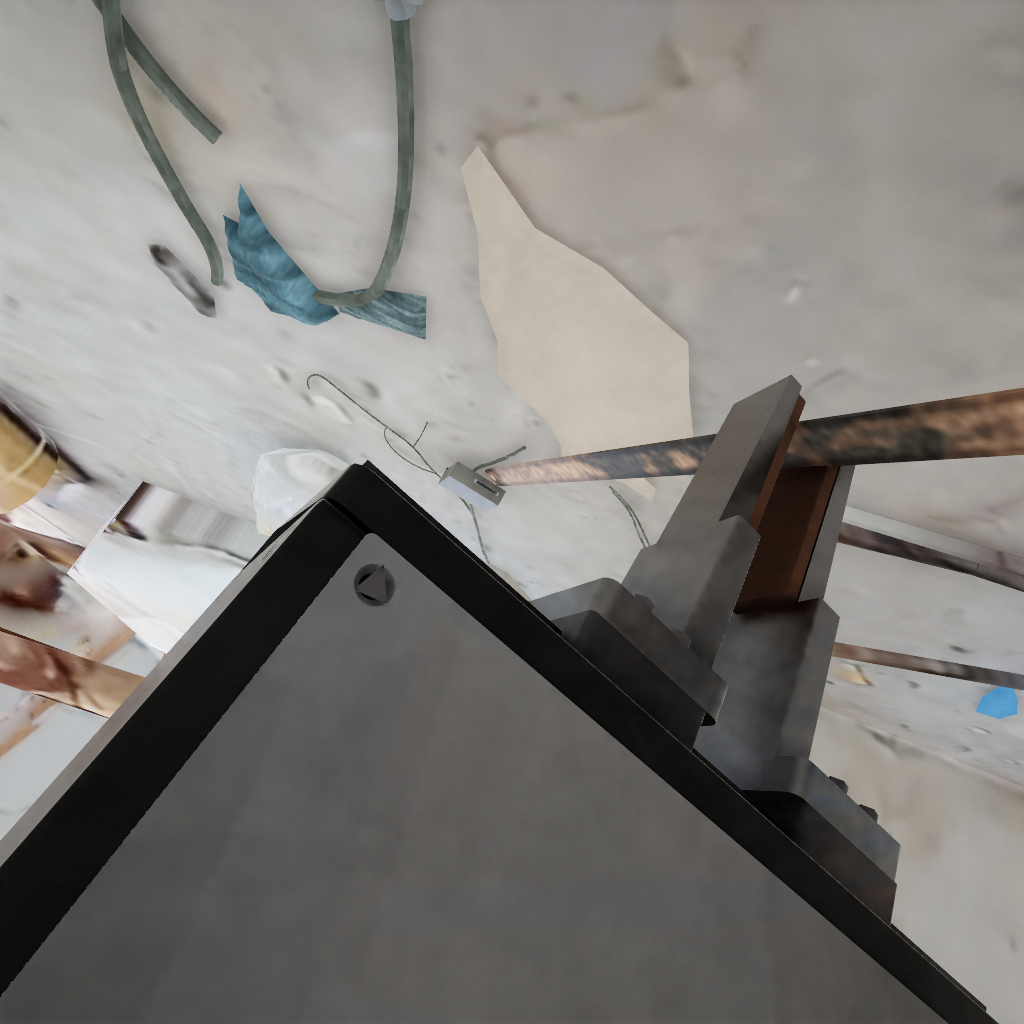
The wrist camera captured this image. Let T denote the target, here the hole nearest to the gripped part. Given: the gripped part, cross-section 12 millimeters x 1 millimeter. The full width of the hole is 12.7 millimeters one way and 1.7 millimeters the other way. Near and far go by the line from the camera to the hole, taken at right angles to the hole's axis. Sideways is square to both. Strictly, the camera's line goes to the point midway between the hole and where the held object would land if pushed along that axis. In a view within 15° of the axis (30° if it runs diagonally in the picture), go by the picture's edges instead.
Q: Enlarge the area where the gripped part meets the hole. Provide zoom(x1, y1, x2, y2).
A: zoom(440, 420, 540, 520)
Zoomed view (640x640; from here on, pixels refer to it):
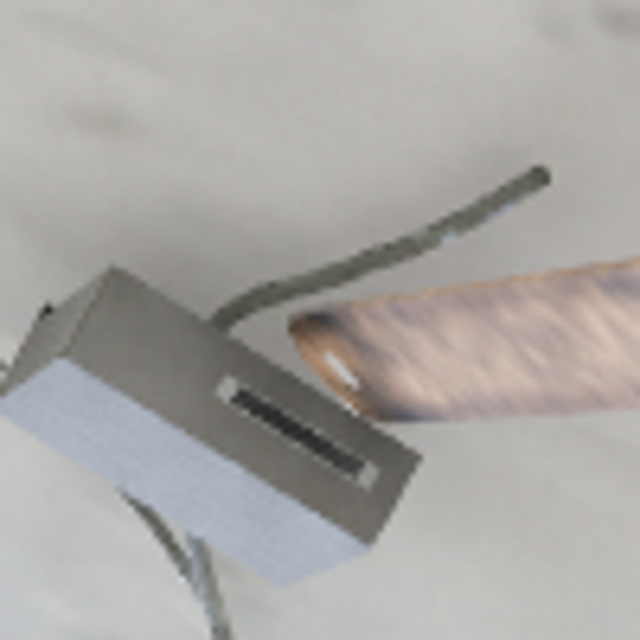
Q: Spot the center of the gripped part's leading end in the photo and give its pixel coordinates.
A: (320, 369)
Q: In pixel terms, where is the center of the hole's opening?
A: (298, 432)
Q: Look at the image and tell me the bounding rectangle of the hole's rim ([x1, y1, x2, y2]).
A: [229, 384, 365, 480]
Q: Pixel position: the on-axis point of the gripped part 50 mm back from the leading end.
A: (514, 349)
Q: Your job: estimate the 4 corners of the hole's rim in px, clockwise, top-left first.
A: (239, 384), (365, 463), (356, 480), (229, 401)
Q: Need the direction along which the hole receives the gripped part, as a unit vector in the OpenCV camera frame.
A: [-0.31, 0.11, 0.95]
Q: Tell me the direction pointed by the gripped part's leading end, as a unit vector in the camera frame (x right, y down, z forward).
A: [-0.31, -0.02, 0.95]
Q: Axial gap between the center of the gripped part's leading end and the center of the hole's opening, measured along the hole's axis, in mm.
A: 3 mm
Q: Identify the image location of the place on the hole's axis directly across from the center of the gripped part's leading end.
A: (307, 427)
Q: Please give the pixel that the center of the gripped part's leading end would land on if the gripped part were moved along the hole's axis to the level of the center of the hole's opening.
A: (311, 374)
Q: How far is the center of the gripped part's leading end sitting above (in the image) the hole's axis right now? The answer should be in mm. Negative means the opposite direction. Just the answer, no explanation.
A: 4
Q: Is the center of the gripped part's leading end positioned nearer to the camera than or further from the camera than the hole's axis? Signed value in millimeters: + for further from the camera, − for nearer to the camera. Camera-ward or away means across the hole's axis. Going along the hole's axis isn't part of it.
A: 3
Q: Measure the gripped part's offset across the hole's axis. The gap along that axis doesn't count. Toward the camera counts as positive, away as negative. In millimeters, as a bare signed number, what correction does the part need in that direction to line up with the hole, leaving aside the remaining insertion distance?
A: 3
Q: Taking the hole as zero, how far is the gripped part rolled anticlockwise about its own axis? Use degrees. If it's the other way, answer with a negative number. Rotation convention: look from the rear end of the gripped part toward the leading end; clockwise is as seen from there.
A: -16
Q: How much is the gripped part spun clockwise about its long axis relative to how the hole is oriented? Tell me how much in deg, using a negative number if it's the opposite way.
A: 16
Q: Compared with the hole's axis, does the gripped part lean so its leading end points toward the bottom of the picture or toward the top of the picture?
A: Up
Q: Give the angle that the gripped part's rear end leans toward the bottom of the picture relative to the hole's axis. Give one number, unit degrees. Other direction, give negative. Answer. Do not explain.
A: 7
